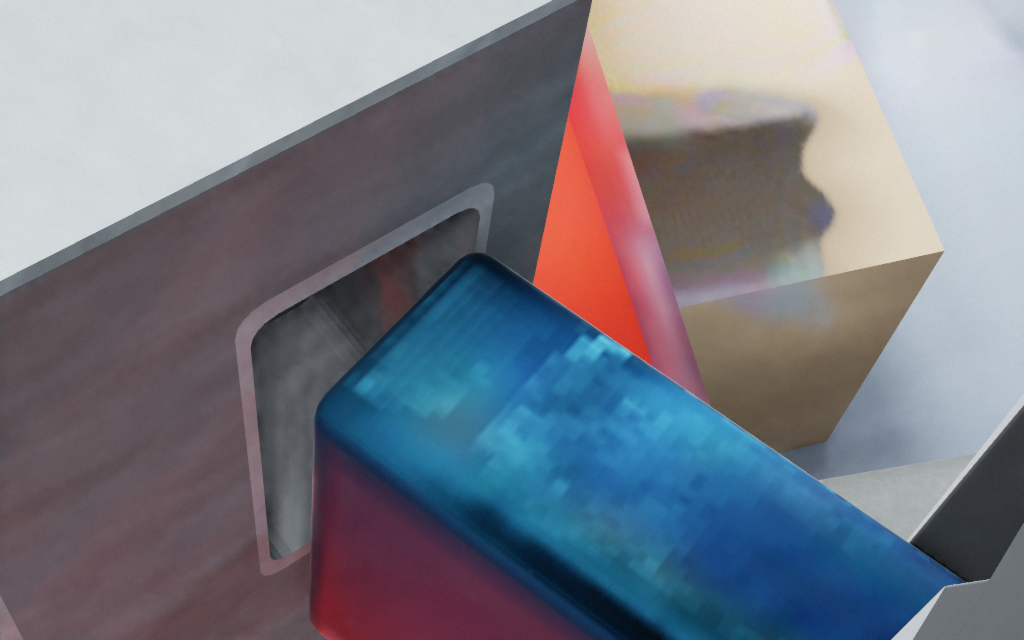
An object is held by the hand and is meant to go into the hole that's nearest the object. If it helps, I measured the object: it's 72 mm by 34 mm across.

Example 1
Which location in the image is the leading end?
[377, 447]
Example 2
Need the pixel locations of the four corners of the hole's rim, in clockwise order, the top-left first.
[249, 330], [482, 198], [446, 454], [271, 566]
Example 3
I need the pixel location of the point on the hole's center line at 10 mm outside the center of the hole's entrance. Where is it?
[405, 454]
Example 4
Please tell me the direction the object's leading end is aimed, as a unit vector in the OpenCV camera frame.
[-0.80, -0.56, 0.23]
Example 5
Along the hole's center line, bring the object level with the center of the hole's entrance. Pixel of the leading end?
[354, 417]
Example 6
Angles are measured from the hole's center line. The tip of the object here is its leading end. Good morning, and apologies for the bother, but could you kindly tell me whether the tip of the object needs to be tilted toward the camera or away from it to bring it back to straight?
Away
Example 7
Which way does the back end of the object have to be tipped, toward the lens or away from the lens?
Toward the lens
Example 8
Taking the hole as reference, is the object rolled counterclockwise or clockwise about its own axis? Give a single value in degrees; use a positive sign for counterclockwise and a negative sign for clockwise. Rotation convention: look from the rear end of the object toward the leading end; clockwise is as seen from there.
-1
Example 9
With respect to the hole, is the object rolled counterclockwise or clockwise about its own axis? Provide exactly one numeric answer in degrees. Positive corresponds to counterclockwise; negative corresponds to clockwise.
-1
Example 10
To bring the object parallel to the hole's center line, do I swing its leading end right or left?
Right
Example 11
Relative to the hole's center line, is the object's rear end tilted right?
Yes
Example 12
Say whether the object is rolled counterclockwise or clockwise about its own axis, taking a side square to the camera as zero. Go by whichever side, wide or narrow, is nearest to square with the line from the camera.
Clockwise
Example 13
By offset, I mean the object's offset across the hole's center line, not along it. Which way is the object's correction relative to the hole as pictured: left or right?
Right
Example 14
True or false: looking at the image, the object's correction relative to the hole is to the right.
True
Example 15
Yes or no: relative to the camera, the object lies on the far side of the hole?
Yes
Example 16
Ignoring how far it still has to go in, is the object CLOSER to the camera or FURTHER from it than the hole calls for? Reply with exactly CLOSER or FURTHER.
FURTHER
